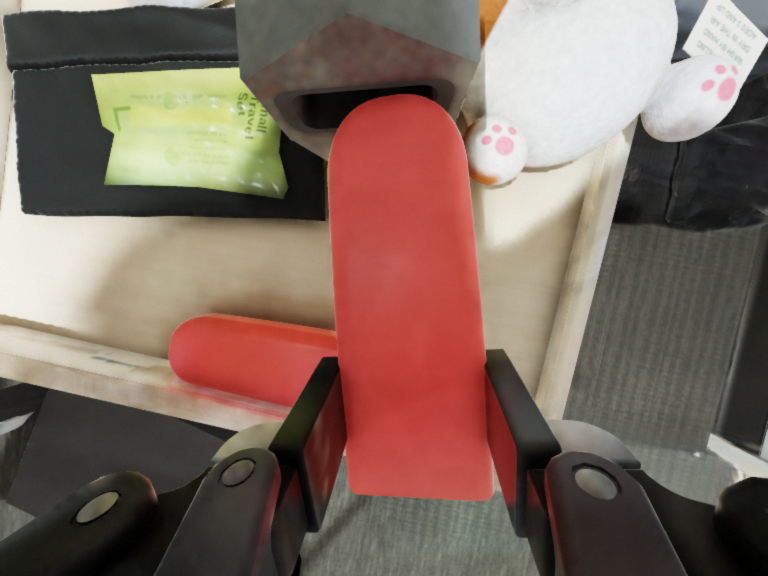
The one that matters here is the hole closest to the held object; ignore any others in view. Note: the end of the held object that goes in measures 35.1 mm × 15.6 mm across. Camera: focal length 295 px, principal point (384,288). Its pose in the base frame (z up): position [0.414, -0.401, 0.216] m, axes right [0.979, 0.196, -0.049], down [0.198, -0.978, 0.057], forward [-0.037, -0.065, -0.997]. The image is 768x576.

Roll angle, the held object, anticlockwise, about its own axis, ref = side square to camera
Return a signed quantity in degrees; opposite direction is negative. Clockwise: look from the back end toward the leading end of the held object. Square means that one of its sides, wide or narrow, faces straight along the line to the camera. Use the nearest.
4.8
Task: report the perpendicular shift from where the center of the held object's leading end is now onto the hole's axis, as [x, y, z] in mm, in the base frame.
[-6.5, -1.6, -2.4]
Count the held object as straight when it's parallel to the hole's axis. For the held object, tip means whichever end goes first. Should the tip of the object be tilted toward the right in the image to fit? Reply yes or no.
yes
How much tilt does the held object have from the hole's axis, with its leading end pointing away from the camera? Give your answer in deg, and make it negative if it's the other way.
-5.8
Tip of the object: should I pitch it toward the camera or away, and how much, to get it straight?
Away, 5.8°
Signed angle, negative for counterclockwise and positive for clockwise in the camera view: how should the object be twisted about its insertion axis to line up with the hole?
5.9°
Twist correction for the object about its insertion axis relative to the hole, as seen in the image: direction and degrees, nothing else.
clockwise 5.9°
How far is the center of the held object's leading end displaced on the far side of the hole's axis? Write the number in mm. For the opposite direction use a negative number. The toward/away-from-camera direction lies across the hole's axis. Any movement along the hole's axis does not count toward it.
-3
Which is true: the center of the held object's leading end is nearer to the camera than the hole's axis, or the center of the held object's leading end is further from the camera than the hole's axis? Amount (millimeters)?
Nearer, 3 mm
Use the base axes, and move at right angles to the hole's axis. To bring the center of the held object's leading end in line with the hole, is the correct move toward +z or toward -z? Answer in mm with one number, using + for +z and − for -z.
-2
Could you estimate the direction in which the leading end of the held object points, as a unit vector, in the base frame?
[-0.27, 0.96, 0.10]
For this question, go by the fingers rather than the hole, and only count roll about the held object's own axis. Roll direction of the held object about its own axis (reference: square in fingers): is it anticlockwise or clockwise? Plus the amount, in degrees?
Anticlockwise, 1.6°
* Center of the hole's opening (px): (365,109)
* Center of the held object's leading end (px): (391,104)
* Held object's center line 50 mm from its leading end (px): (405,297)
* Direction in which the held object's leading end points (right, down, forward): [-0.08, -0.98, -0.15]
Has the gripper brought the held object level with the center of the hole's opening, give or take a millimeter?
Yes
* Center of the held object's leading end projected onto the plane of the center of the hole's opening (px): (391,102)
